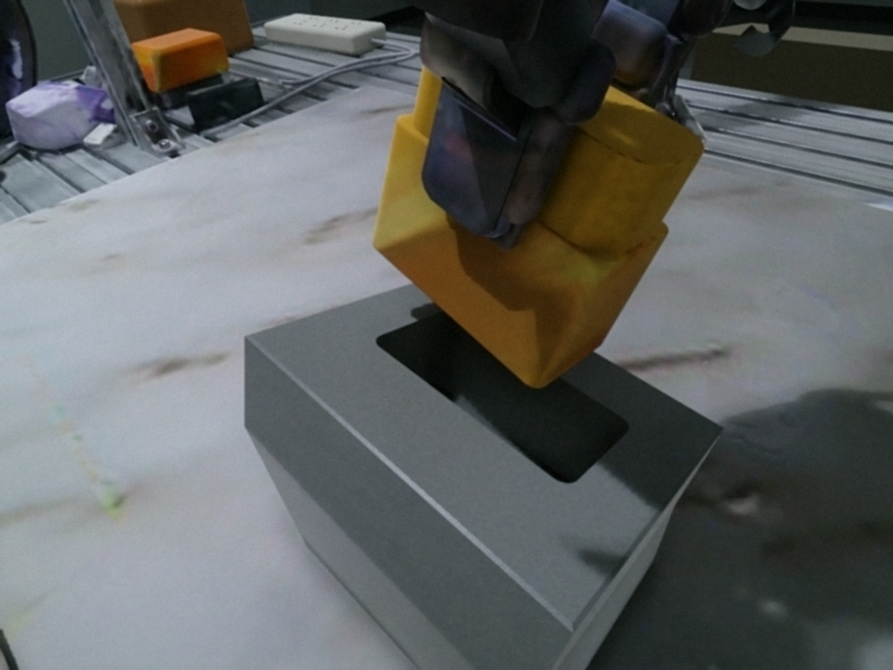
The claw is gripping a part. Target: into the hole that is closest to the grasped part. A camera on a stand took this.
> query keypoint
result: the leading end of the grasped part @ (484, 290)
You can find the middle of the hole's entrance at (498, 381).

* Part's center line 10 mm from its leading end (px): (495, 262)
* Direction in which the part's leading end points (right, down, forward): [-0.23, 0.69, 0.69]
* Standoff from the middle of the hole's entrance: 18.0 mm
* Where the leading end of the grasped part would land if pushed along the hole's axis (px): (469, 343)
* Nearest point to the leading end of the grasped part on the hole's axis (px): (516, 325)
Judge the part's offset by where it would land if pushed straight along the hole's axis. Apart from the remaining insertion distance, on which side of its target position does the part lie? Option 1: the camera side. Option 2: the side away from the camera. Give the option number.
2
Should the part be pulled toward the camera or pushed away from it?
pulled
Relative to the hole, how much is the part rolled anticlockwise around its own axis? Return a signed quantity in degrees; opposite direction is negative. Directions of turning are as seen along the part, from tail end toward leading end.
-1
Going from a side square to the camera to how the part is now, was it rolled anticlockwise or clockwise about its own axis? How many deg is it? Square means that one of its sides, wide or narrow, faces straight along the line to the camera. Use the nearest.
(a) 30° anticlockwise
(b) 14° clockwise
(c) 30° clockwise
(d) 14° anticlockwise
c
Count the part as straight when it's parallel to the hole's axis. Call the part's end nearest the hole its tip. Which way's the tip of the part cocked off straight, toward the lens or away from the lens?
Away
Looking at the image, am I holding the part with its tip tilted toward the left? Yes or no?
Yes
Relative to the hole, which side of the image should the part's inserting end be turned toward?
Right
